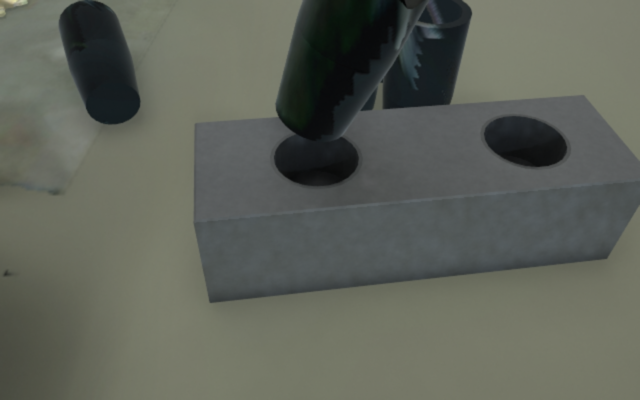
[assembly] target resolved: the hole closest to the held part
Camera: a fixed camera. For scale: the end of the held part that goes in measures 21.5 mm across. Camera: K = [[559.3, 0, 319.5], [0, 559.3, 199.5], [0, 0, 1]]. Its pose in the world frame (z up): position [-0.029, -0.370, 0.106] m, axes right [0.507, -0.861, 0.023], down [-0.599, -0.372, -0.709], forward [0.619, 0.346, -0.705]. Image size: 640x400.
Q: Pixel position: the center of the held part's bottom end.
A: [311, 113]

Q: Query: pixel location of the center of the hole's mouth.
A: [316, 157]

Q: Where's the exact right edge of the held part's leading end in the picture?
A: [347, 123]

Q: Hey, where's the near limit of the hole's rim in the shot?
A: [316, 186]

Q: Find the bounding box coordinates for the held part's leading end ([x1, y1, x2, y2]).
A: [274, 87, 347, 142]

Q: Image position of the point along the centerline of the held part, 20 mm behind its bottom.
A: [341, 49]

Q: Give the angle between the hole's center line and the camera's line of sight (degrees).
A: 50°

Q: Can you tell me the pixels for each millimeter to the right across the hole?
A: 3.8

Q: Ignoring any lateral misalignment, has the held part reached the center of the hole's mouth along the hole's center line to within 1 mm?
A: No

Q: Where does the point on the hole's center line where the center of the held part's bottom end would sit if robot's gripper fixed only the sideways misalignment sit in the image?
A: [317, 117]

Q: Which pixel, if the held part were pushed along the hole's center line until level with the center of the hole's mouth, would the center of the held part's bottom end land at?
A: [311, 153]

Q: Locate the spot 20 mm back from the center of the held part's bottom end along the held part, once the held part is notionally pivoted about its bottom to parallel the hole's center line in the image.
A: [312, 40]

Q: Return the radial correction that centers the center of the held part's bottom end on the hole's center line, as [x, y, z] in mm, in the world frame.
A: [-0.4, -1.9, 0.0]

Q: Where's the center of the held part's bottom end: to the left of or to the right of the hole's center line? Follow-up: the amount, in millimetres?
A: Left, 1.4 mm

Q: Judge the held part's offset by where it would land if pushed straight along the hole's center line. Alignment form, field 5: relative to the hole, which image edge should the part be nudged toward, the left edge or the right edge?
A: Right edge

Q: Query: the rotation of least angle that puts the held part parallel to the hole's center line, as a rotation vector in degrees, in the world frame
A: [-19, -5, 0]

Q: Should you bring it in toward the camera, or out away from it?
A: In toward the camera

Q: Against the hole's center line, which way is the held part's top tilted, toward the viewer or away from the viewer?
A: Toward

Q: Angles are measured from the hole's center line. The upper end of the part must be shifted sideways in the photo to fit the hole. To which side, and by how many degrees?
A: Left, 18°

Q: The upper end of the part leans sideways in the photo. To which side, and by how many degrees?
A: Right, 18°

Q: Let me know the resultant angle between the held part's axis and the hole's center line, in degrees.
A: 19°
